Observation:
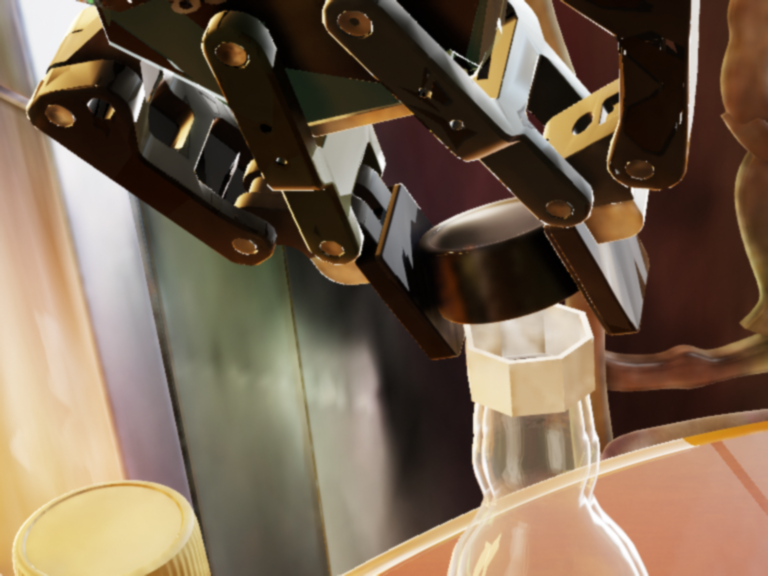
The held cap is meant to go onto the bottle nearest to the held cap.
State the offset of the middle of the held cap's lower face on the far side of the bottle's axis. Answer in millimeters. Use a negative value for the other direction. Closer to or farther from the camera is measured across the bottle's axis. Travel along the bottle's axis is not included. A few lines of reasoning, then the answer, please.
Lower end at [515, 293], bottle at [527, 330]
Gap along the axis ≈ 10.6 mm
Pushed straight on, it lands at [518, 335]
Its miss has a component of 4.8 px nearer to the camera
Scale that way ≈ 2.18 px/mm
Offset = 4.8 / 2.18 = 2.2 mm
So: -2.2
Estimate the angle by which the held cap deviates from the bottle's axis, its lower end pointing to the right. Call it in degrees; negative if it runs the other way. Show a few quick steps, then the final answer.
Lower end at [515, 293]
10 mm back along its center line: [503, 251]
If it were straight, that would be at [513, 252]
The difference has a component of 9.9 px to the left
At about 4.63 px/mm, that's 9.9 / 4.63 = 2.1 mm
Its tail end leans asin(2.1 / 10) = 12° that way, so its lower end points to the right
So: 12
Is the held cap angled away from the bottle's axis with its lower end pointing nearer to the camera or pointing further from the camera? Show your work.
Lower end at [515, 293]
10 mm back along its center line: [503, 251]
If it were straight, that would be at [513, 252]
The difference has a component of 2.9 px further from the camera
At about 2.01 px/mm, that's 2.9 / 2.01 = 1.4 mm
Its tail end leans asin(1.4 / 10) = 8° that way, so its lower end points nearer to the camera
So: Nearer
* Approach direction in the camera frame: [0.10, 0.89, 0.45]
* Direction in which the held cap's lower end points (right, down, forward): [0.30, 0.91, 0.29]
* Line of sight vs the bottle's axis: 61 deg
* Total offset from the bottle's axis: 3.0 mm
